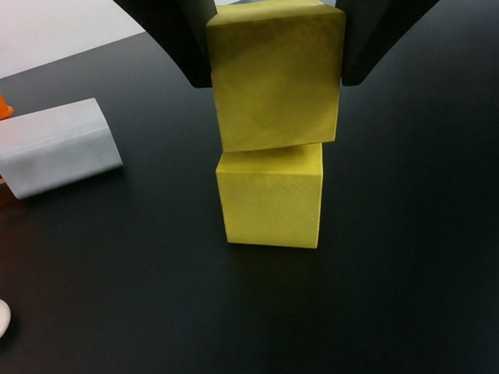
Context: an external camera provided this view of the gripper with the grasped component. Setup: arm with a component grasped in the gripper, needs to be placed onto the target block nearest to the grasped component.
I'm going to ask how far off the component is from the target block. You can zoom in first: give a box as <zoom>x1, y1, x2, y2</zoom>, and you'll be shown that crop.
<zoom>110, 0, 400, 290</zoom>
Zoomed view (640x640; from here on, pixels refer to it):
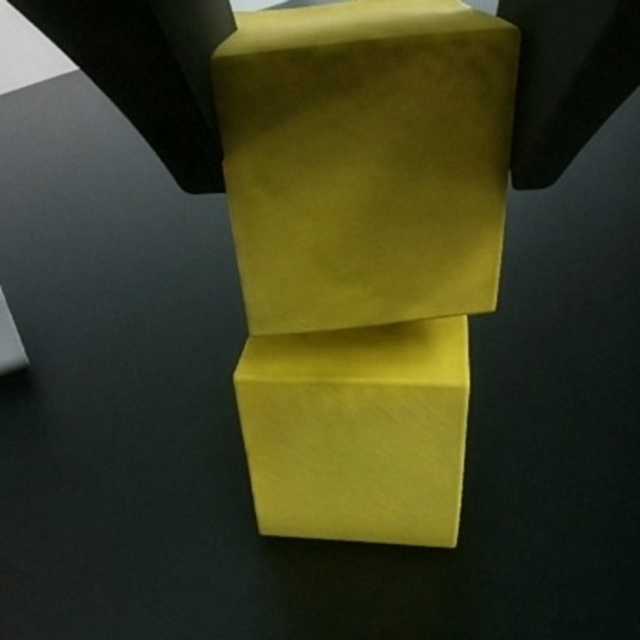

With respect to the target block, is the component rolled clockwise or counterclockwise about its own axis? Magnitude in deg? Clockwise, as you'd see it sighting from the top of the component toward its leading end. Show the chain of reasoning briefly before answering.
Across its leading end, its midline runs from (246, 283) to (466, 260)
Matched to the target block, that would run from (249, 271) to (470, 272)
So it's rolled about 14° counterclockwise
=> Counterclockwise, 14°

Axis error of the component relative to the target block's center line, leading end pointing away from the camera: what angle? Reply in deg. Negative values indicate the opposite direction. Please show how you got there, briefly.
Leading end at (356, 271)
30 mm back along its center line: (349, 56)
If it were straight, that would be at (349, 57)
The difference has a component of 0.3 px away from the camera
At about 1.68 px/mm, that's 0.3 / 1.68 = 0.2 mm
Its top leans asin(0.2 / 30) = 0° that way
=> 0

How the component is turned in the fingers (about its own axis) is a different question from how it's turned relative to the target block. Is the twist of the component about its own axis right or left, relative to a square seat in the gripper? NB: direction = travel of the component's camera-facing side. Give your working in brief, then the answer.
Across its leading end, its midline runs from (246, 283) to (466, 260)
Square in the fingers, that would run from (247, 276) to (469, 266)
So it's rolled about 7° right
=> Right

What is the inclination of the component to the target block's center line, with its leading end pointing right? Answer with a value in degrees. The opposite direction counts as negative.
0

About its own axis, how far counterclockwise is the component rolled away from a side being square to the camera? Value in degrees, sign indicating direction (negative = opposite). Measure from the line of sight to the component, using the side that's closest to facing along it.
7

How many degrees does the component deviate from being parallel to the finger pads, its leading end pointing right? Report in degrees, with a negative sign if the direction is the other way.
0
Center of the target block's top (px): (357, 317)
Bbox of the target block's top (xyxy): [228, 268, 469, 382]
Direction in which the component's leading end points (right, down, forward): [0.07, 0.80, 0.60]
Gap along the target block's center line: 8.1 mm
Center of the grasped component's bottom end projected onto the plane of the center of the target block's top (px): (358, 318)
